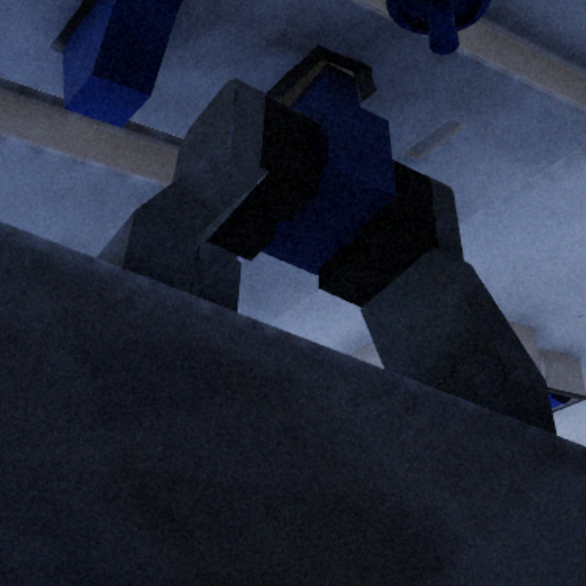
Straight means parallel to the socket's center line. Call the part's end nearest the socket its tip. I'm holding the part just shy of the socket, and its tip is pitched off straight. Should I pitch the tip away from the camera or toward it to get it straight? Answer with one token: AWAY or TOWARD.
TOWARD
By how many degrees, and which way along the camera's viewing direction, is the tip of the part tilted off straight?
13° away from the camera
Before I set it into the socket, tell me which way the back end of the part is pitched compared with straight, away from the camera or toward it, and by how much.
Toward the camera by 13°
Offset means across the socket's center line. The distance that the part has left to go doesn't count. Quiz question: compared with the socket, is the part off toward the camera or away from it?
Toward it
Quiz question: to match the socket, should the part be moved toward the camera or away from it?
Away from it
